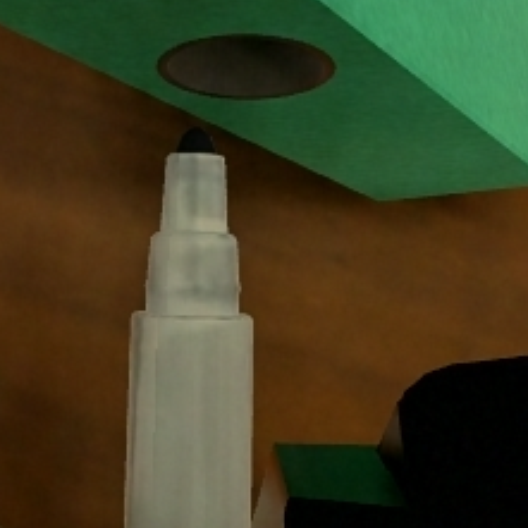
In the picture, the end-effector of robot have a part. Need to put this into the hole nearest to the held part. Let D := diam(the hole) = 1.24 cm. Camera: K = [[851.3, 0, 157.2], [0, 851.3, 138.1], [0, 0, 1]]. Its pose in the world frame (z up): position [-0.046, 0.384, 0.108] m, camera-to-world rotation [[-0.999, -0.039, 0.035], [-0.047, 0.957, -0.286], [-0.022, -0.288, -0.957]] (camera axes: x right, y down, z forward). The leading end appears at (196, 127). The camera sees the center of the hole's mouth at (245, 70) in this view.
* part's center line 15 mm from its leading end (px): (192, 313)
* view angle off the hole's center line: 69°
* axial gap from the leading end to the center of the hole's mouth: 3.9 mm
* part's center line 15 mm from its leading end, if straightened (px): (189, 313)
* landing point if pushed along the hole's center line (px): (197, 83)
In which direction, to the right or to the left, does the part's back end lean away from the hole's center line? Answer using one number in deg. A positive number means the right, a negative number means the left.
0
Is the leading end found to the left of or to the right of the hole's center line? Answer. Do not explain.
left
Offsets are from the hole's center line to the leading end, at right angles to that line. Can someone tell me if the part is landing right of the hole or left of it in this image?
It's landing left of it.
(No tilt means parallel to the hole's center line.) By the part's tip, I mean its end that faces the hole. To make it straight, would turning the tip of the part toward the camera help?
No
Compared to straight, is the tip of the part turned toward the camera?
Yes
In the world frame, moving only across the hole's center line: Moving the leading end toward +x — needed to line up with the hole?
no
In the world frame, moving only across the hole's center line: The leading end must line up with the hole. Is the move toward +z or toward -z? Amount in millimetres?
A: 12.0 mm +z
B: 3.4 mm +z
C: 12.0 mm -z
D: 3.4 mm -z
B
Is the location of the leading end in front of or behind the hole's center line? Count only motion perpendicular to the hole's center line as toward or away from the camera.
behind
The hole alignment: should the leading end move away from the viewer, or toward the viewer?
toward
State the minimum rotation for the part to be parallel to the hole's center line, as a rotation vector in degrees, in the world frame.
[8, 0, -1]
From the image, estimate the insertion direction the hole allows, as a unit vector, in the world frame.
[0.00, -1.00, 0.00]
